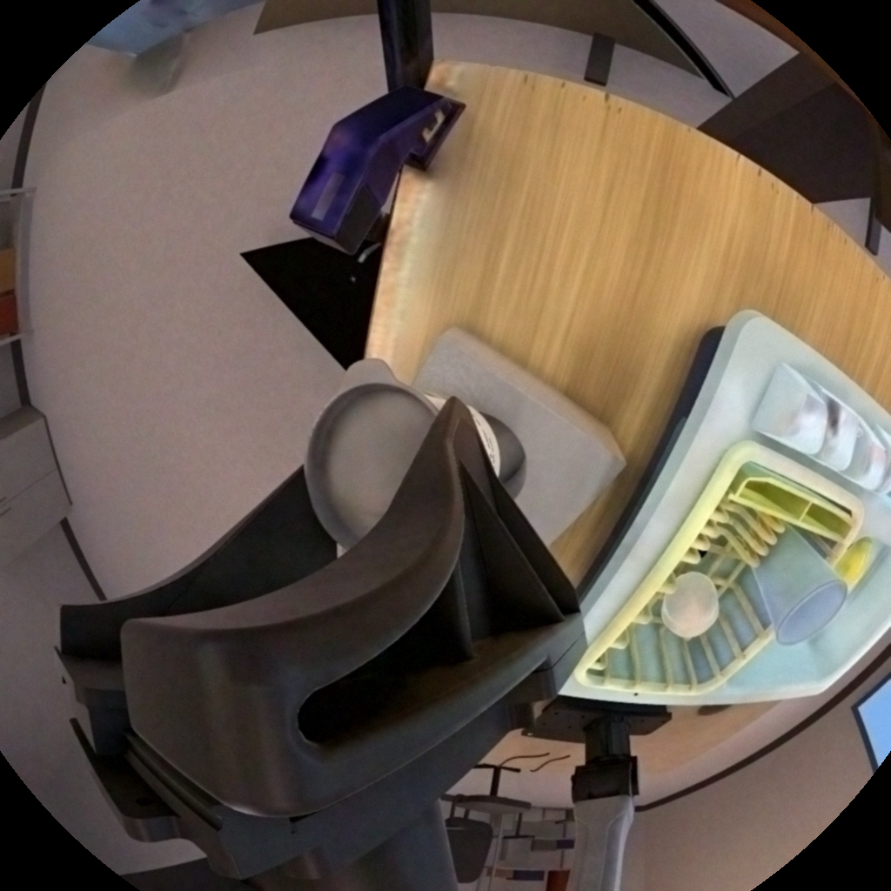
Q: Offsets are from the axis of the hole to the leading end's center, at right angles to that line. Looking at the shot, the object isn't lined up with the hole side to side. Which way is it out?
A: Left
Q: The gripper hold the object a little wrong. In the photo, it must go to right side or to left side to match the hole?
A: Right side
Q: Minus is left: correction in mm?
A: 13.8 mm
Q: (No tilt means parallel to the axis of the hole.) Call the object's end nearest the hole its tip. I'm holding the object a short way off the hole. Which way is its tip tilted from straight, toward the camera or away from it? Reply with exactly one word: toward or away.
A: away
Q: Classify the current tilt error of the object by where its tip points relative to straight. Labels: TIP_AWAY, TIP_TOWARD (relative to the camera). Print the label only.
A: TIP_AWAY
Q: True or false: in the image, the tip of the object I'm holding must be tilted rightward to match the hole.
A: False
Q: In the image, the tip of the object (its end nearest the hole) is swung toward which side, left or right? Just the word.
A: right
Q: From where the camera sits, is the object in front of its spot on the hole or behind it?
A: in front
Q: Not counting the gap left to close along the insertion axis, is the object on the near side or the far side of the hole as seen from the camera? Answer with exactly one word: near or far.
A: near
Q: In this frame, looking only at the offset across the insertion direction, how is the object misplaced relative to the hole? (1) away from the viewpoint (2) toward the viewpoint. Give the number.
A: 2
